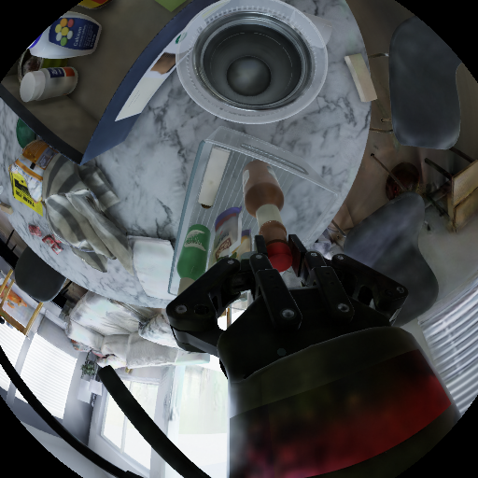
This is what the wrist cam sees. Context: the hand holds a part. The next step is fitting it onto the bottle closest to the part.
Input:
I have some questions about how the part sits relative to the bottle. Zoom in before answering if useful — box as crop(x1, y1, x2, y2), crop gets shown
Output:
crop(210, 190, 310, 290)
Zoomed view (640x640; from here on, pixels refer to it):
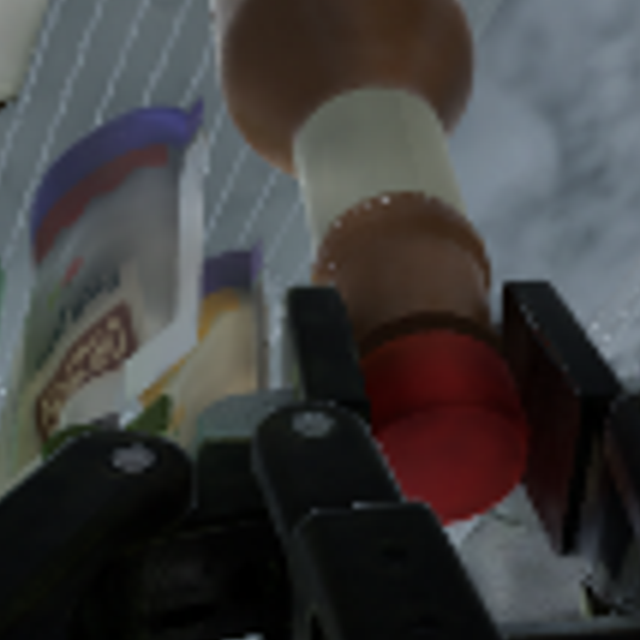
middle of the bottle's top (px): [421, 375]
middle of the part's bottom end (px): [424, 401]
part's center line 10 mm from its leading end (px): [434, 455]
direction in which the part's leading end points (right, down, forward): [0.00, -0.65, 0.76]
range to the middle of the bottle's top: 17.1 cm
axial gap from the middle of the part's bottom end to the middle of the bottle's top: 0.003 m
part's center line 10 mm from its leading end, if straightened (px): [434, 455]
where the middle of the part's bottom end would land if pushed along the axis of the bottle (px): [421, 385]
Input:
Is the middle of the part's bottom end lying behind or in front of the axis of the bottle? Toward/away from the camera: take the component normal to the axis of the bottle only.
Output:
behind
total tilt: 1°
